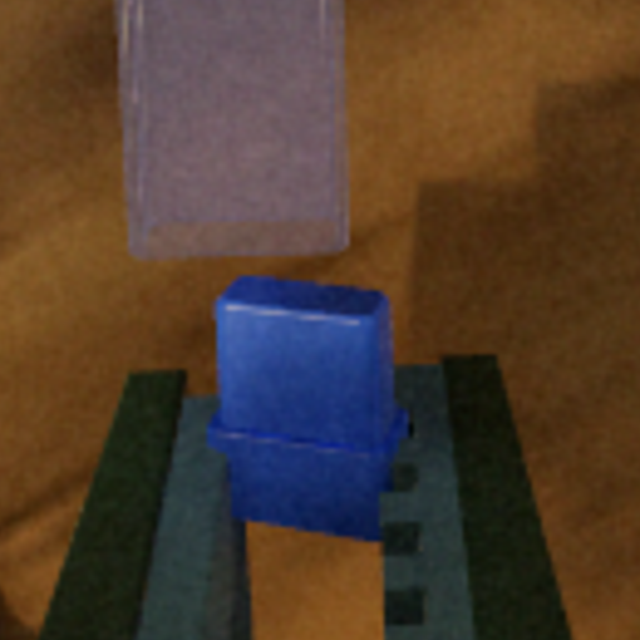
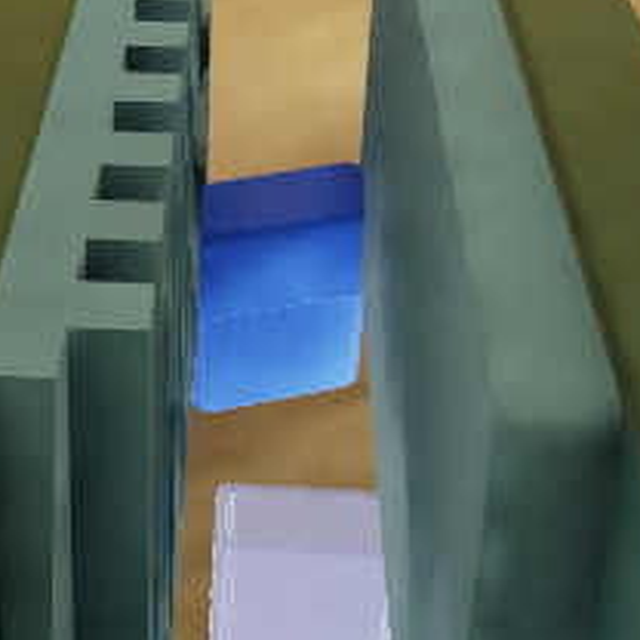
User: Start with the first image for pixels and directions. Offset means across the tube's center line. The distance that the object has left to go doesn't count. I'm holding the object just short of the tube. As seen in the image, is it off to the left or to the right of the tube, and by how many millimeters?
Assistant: To the right, 3.0 mm

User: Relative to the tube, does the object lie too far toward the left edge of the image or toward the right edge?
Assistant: It lies too far toward the right edge.

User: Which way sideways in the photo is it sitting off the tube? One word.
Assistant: right

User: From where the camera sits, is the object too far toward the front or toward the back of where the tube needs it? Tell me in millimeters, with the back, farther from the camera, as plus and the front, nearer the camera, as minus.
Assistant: +4.5 mm
